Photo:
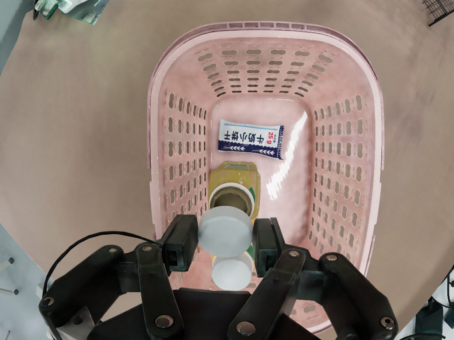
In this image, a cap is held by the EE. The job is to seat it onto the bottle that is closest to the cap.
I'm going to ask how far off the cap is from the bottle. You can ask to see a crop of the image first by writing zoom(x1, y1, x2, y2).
zoom(190, 180, 290, 280)
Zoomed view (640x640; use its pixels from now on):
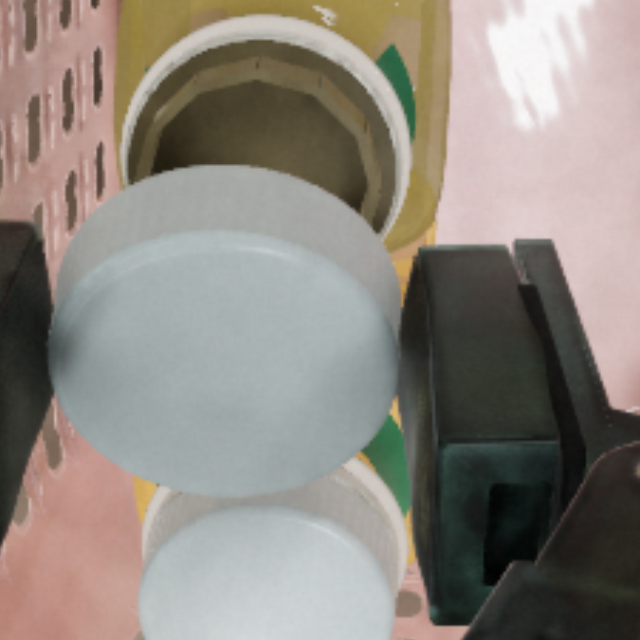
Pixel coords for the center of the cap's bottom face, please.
(228, 305)
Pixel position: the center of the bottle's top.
(255, 190)
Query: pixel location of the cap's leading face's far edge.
(188, 424)
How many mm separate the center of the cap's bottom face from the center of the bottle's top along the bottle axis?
34.4 mm
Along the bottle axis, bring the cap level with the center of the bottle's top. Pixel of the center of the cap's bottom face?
(253, 214)
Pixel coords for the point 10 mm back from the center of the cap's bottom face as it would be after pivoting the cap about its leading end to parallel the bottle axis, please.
(219, 338)
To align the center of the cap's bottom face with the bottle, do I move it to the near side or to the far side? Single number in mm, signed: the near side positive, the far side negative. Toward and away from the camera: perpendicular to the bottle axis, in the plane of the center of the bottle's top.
3.3
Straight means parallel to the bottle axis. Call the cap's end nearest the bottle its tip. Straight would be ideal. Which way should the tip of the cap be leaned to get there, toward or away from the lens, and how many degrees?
Away from the lens, 17°
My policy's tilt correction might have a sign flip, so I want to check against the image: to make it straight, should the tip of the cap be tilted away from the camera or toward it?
The tip should be tilted away from the camera.
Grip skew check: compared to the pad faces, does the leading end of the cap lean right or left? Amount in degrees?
Left, 1 deg
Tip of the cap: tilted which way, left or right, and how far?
7° to the left
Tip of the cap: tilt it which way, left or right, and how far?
7° to the right
